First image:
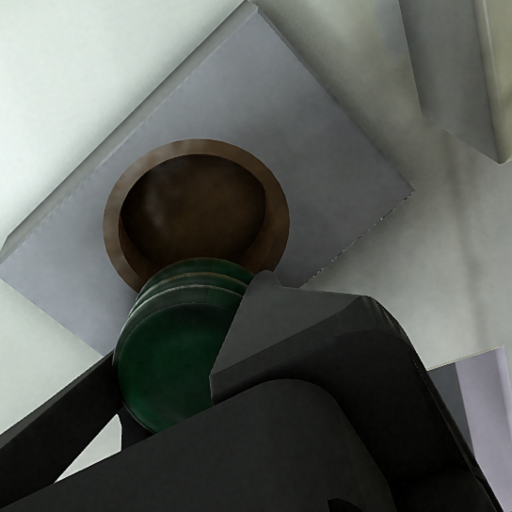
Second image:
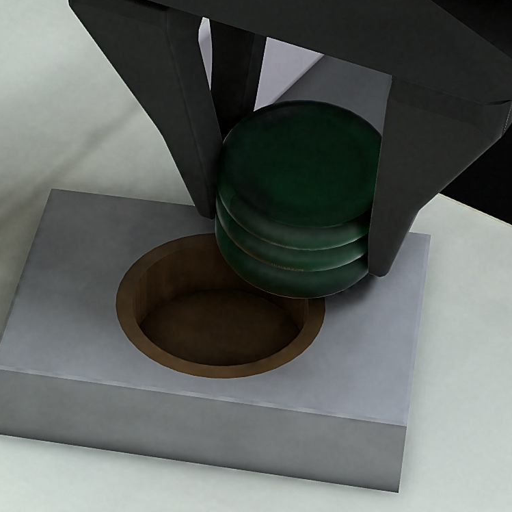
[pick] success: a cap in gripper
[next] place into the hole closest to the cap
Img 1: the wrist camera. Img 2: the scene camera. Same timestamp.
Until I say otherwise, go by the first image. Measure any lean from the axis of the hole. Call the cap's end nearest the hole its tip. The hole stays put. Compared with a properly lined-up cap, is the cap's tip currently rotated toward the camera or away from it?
The tip is rotated 6° away from the camera.
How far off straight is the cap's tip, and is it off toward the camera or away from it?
6°, away from the camera
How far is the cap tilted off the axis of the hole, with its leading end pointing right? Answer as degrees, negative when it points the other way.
+8
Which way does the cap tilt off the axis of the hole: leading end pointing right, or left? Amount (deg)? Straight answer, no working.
right, 8 degrees
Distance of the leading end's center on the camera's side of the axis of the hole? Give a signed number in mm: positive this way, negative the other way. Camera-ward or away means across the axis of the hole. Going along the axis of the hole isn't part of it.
-21.1
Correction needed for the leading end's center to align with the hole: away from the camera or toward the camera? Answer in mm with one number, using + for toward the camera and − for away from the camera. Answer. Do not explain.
+21.1
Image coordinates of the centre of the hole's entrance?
(197, 229)
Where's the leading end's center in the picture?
(206, 324)
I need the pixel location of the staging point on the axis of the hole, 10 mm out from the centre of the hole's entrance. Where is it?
(200, 248)
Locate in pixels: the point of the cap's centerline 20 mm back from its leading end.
(199, 370)
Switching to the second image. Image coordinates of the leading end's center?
(298, 233)
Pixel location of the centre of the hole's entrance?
(220, 302)
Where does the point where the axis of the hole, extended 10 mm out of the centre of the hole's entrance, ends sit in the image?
(221, 266)
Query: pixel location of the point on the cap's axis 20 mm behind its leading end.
(306, 170)
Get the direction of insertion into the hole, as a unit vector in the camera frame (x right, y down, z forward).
[0.03, 0.74, 0.67]
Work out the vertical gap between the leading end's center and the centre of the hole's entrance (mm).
7.0 mm
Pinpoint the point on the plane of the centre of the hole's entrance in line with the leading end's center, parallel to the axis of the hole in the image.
(296, 258)
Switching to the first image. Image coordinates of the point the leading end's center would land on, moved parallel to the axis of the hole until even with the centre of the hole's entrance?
(204, 309)
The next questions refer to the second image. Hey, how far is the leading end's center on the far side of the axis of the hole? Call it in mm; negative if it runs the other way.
+14.6
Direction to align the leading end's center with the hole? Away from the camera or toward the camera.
toward
